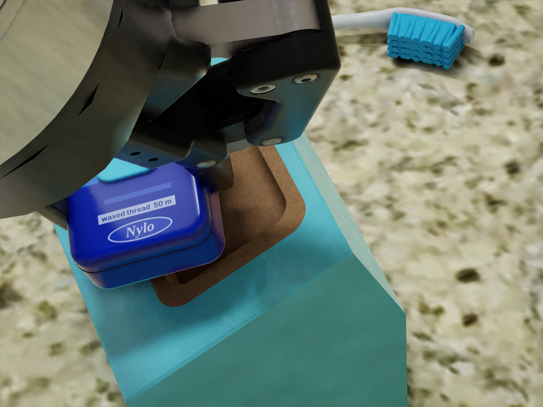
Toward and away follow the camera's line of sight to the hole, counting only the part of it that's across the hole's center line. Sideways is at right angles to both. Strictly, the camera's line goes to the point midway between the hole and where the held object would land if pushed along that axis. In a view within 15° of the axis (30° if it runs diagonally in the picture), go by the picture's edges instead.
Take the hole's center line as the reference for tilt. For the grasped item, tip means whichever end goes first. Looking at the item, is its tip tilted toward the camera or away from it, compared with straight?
away
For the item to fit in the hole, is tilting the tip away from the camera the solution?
No
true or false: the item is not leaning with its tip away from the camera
false
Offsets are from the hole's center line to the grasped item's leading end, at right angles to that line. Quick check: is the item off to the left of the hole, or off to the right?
It's off to the left.
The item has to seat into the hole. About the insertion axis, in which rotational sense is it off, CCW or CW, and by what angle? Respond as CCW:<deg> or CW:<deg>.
CW:17
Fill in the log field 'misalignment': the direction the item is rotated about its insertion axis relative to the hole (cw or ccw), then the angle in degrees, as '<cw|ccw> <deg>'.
cw 17
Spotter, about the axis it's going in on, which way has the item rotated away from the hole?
Clockwise
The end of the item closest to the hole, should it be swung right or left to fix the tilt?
It should be swung right.
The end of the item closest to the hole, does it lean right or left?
It leans left.
